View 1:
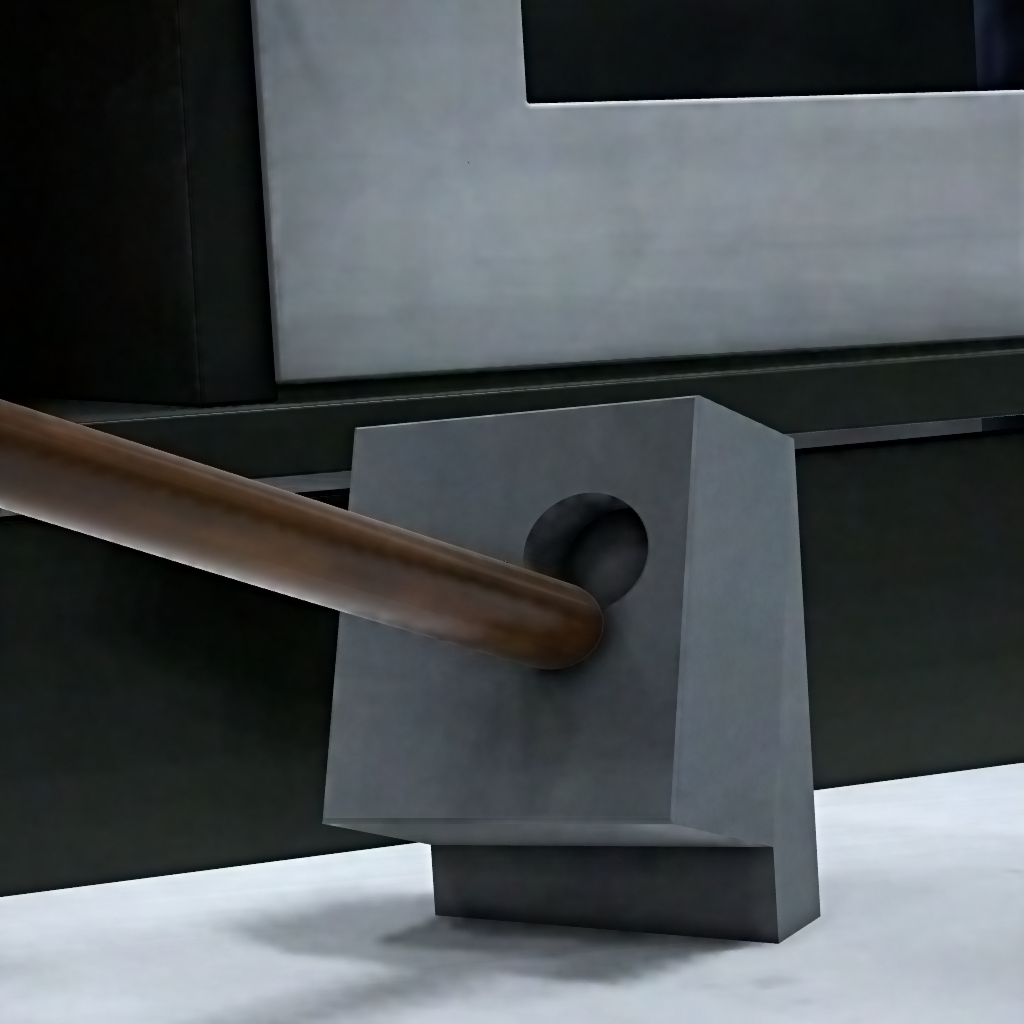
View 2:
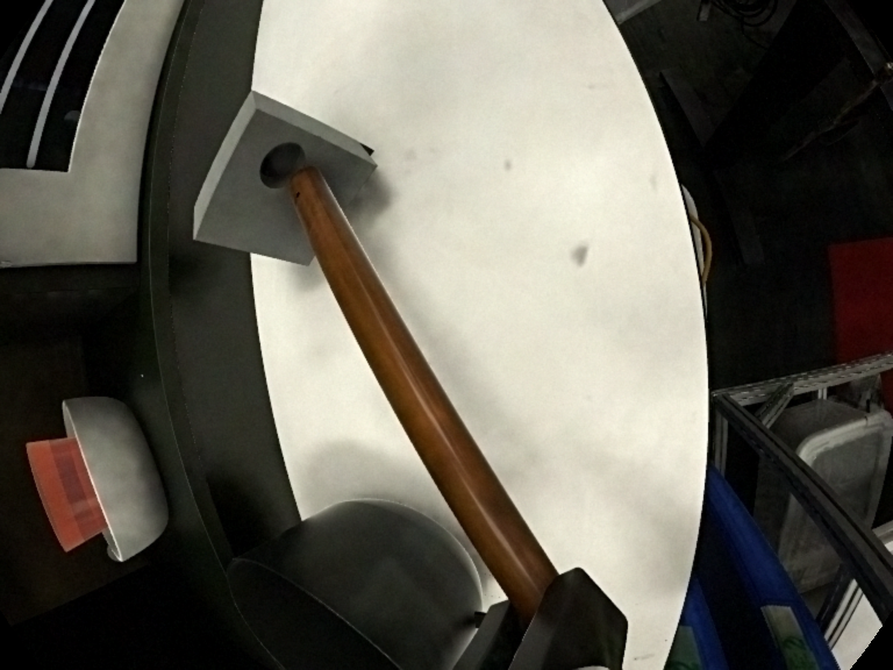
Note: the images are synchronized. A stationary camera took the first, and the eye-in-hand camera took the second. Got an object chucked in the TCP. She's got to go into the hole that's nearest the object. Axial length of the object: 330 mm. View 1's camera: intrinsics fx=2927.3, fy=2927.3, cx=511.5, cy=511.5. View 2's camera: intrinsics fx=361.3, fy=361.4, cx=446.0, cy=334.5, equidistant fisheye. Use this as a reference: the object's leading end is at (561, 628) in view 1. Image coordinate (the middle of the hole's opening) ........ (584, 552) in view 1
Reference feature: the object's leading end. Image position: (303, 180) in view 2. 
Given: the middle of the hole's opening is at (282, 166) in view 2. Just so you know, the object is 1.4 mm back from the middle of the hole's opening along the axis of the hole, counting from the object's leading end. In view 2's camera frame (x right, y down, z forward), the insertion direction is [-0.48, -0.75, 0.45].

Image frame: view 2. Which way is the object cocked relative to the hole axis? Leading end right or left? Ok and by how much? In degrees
Left, 1°

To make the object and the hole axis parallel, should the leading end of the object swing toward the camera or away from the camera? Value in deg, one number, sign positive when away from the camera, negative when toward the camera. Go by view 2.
0

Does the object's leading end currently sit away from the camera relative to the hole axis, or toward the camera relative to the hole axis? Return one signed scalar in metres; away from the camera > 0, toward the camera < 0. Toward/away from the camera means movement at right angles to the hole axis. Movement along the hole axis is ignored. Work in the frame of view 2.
0.010

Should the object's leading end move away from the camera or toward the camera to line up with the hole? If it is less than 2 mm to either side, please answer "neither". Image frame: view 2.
Toward
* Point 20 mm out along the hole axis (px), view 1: (505, 524)
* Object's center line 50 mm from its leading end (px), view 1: (352, 565)
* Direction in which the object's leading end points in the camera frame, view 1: [0.55, 0.20, 0.81]
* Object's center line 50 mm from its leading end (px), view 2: (339, 253)
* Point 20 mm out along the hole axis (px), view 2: (290, 189)
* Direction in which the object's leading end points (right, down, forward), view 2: [-0.50, -0.75, 0.44]
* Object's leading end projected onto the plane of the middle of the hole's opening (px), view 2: (302, 179)
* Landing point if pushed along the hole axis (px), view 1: (567, 630)
